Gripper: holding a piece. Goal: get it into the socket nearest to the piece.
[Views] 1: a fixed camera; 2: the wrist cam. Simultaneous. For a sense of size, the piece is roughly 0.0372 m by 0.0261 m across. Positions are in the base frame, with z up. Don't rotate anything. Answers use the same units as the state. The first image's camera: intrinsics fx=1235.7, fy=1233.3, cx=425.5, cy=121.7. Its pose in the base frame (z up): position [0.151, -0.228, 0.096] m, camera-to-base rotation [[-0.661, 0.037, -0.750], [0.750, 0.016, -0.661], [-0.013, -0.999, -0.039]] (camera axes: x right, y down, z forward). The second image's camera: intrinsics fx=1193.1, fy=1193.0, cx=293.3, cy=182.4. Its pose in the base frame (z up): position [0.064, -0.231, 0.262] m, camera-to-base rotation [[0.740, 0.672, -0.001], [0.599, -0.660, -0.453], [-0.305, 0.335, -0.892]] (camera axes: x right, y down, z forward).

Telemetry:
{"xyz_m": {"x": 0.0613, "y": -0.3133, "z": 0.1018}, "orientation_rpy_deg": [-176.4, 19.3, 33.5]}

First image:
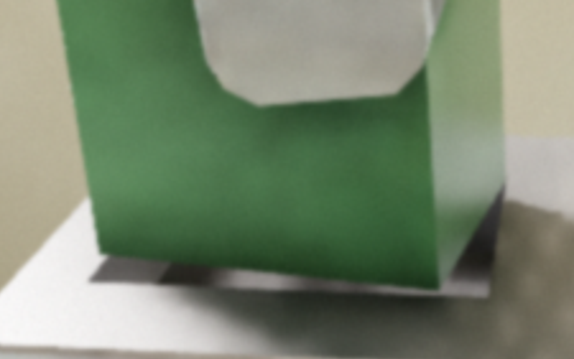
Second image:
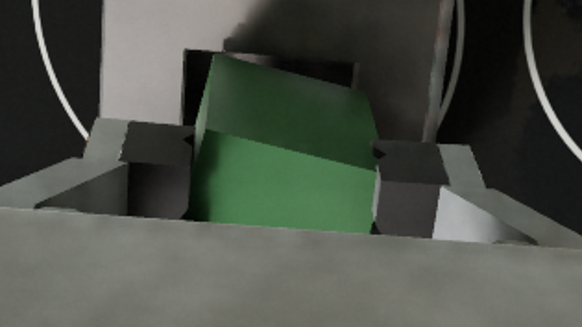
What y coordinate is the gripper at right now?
-0.3133

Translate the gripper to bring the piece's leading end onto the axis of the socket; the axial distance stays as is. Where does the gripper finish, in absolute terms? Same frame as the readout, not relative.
{"x": 0.0612, "y": -0.3130, "z": 0.1018}
